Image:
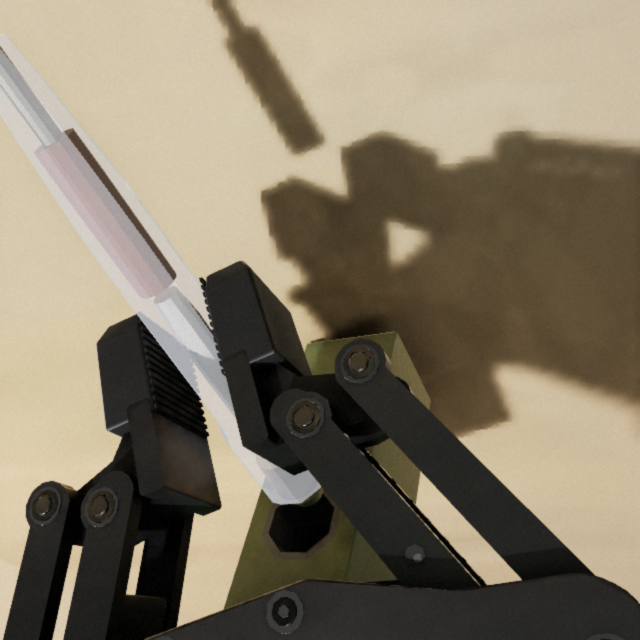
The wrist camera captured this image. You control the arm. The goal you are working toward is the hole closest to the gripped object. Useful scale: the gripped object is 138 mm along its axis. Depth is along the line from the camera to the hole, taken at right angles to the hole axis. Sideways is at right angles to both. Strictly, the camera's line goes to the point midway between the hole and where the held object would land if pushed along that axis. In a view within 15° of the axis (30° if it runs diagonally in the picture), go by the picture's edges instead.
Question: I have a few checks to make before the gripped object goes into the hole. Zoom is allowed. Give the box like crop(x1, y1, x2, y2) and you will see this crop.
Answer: crop(150, 320, 420, 590)
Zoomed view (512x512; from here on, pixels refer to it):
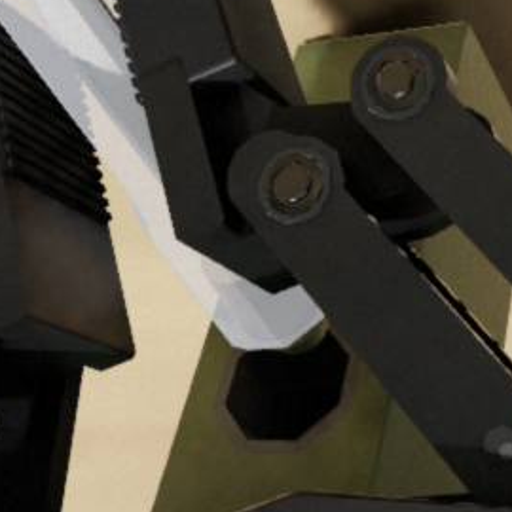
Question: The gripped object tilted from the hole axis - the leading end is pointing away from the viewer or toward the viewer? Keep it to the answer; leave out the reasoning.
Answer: toward
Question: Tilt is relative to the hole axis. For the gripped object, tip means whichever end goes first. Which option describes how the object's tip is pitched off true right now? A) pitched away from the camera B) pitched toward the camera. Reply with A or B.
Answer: B
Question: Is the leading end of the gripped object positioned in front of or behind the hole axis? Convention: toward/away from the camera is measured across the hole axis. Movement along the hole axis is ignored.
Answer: in front
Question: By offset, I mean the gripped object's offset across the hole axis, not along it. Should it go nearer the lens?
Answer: No
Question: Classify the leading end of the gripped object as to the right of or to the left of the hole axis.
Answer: right
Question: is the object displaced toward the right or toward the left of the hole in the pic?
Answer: toward the right
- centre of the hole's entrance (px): (286,380)
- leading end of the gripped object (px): (304,333)
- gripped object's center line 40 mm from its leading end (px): (103,55)
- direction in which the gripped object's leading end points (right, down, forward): [0.44, 0.74, 0.51]
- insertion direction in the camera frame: [0.40, 0.69, 0.60]
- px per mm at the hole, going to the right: 9.4
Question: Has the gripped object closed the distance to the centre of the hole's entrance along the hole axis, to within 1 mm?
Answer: no
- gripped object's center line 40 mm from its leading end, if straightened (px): (113,81)
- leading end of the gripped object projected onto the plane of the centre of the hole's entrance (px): (333,371)
